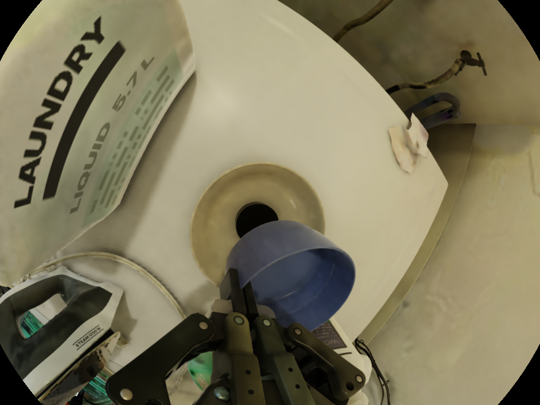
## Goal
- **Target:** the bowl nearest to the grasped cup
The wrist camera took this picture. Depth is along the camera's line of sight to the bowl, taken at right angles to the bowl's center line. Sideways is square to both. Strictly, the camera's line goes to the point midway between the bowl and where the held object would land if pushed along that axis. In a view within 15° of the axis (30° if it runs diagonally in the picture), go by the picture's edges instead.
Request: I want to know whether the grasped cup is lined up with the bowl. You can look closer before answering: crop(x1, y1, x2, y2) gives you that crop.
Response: crop(150, 95, 460, 405)
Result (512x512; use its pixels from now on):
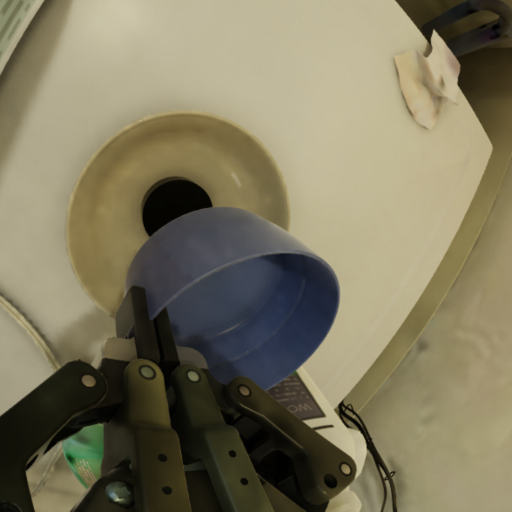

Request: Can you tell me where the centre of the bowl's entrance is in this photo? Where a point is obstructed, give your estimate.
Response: [185, 233]

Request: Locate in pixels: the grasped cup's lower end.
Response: [207, 279]

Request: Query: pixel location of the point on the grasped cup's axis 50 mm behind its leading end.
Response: [245, 341]

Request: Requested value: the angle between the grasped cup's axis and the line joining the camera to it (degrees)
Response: 43°

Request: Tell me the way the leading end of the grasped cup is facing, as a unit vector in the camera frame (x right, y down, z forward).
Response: [-0.33, -0.35, 0.88]

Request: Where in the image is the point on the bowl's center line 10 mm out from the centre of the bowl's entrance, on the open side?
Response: [189, 239]

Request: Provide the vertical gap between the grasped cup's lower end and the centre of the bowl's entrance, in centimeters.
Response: 1.8 cm

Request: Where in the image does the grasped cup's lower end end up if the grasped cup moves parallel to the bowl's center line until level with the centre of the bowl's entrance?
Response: [199, 267]

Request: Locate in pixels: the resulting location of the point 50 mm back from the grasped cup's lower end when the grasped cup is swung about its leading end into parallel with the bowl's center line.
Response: [237, 329]

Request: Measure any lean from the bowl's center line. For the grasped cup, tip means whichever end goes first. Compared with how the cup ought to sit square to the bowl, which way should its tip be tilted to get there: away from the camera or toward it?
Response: Away from the camera

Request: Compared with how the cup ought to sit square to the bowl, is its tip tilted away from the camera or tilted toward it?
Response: Toward it

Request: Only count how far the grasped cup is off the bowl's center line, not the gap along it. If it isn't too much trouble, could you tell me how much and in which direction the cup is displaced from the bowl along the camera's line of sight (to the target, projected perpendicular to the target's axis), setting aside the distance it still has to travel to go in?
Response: 24 mm away from the camera
